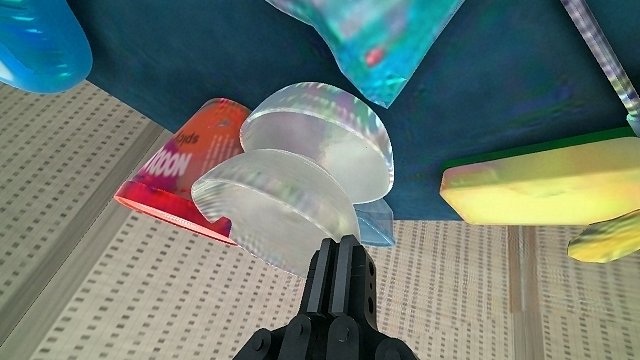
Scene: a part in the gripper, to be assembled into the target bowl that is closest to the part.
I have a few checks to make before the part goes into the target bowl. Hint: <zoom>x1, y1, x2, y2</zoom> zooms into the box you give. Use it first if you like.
<zoom>130, 50, 410, 330</zoom>
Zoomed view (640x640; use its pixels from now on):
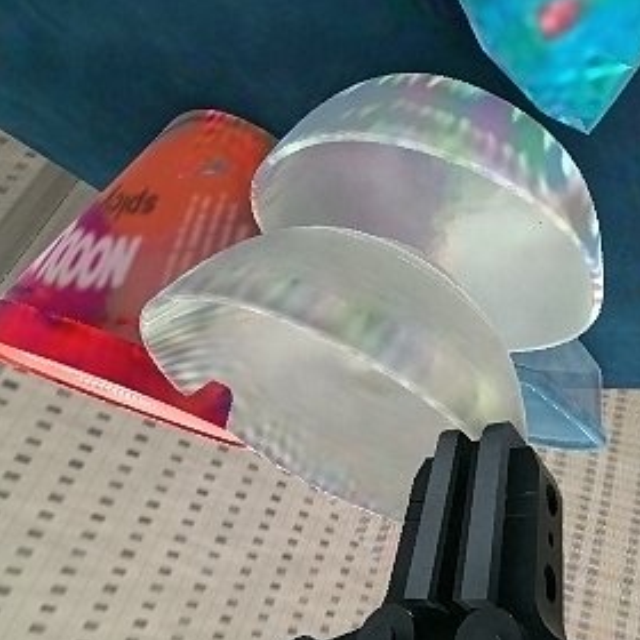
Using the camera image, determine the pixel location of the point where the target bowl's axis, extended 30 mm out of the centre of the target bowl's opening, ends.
(388, 349)
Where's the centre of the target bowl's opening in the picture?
(418, 269)
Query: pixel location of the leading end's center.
(402, 298)
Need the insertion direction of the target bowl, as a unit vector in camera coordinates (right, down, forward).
[0.31, -0.86, 0.41]
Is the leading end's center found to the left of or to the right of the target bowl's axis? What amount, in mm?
2 mm left
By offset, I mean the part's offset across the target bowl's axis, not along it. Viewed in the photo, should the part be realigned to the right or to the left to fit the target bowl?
Right
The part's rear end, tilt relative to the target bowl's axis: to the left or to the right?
left
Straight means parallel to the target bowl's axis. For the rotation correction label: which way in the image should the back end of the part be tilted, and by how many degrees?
Right, 9°
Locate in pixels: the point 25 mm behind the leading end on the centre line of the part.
(369, 352)
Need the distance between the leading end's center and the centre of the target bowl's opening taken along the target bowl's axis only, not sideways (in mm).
7
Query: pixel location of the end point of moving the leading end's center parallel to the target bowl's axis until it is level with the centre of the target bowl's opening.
(409, 280)
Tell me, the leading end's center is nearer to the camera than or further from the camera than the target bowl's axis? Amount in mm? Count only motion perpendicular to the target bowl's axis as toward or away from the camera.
11 mm further
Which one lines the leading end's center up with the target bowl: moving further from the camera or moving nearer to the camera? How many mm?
11 mm nearer
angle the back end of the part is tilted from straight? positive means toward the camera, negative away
+11°
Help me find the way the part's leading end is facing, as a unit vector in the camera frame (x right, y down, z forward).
[0.40, -0.71, 0.58]
